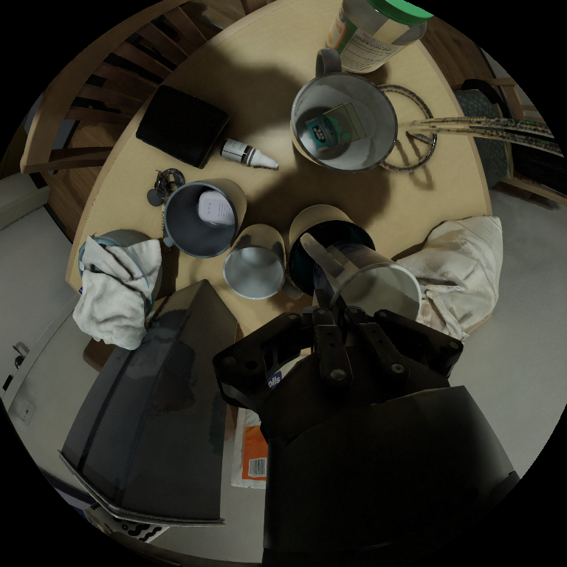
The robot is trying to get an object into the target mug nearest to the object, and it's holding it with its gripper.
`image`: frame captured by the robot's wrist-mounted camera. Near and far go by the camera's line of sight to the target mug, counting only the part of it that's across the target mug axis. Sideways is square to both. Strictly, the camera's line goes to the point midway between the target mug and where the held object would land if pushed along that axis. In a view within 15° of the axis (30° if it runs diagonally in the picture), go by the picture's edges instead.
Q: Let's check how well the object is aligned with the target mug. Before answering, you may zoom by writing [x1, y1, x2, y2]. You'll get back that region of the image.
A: [280, 190, 460, 370]
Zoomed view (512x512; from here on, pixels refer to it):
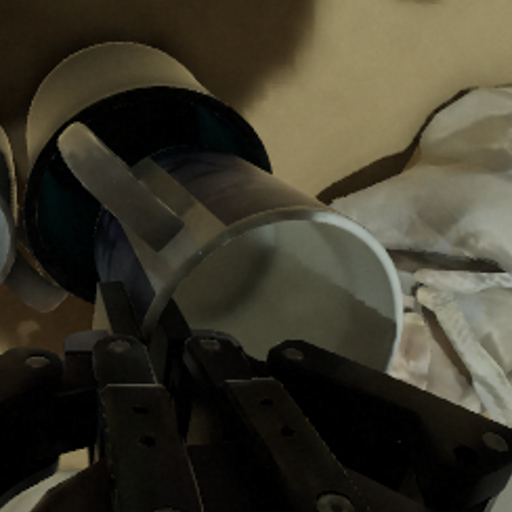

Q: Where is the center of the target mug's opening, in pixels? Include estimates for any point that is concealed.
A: (154, 212)

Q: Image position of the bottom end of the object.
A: (187, 239)

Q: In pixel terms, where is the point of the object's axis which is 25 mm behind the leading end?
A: (206, 261)

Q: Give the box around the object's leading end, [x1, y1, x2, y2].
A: [93, 144, 273, 325]

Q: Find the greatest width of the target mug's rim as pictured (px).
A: 232

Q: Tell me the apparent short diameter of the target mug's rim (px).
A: 200

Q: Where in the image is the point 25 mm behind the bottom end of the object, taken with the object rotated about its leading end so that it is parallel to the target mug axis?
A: (203, 276)

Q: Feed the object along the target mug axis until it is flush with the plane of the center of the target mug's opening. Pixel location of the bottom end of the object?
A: (181, 225)

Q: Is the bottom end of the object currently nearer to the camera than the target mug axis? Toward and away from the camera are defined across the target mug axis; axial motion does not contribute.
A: no

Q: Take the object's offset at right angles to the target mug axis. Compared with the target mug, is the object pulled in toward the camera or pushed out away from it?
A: Pushed out

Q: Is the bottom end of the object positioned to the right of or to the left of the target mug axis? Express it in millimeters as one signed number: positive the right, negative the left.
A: 8.0

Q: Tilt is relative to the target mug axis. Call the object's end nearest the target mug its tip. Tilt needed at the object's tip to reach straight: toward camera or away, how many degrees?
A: Toward, 12°

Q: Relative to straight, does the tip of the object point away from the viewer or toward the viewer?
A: away
